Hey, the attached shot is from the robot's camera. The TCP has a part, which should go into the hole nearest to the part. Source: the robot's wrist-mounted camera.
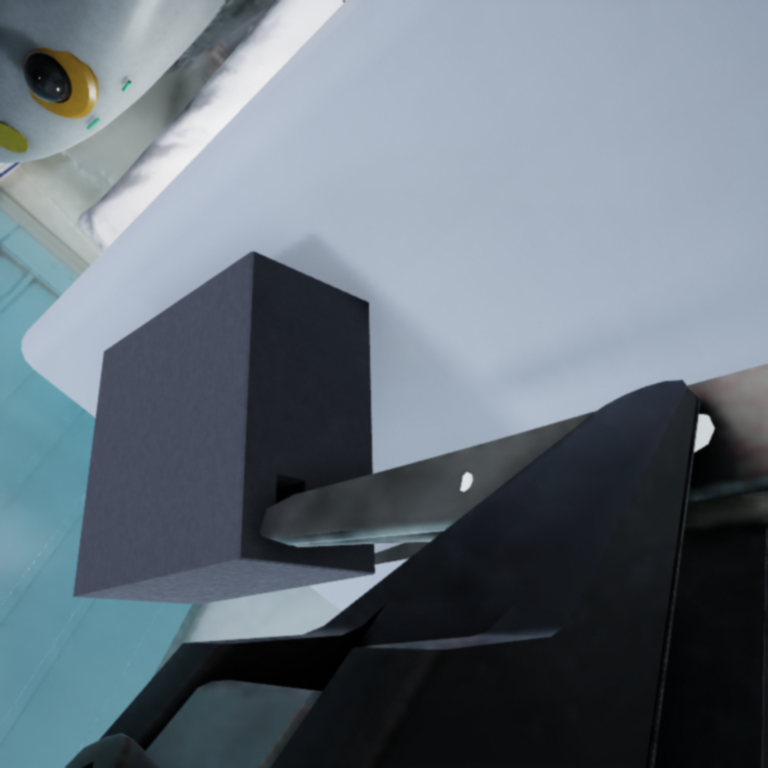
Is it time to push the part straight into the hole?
No. Swing the part's tail end 3° toward the top of the picture and 8° away from the viewer, pivoting on its leading end. Twist it 13° anticlockwise, as seen from its tail end. Move the part 1.9 mm toward the top of the picture and 5.8 mm away from the viewer. Then push it straight in.
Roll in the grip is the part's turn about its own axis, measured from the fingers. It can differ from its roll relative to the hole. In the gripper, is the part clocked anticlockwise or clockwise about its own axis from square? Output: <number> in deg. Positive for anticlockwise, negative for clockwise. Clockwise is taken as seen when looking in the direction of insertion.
27
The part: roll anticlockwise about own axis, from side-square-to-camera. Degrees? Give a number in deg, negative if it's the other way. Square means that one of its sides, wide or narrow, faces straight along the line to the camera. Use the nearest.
-27
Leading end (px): (270, 525)
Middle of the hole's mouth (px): (290, 505)
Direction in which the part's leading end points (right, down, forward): [-0.62, 0.22, 0.75]
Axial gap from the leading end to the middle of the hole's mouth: 1.7 mm
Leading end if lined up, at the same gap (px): (298, 503)
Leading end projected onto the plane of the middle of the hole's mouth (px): (263, 527)
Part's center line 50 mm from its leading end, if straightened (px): (591, 439)
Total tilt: 9°
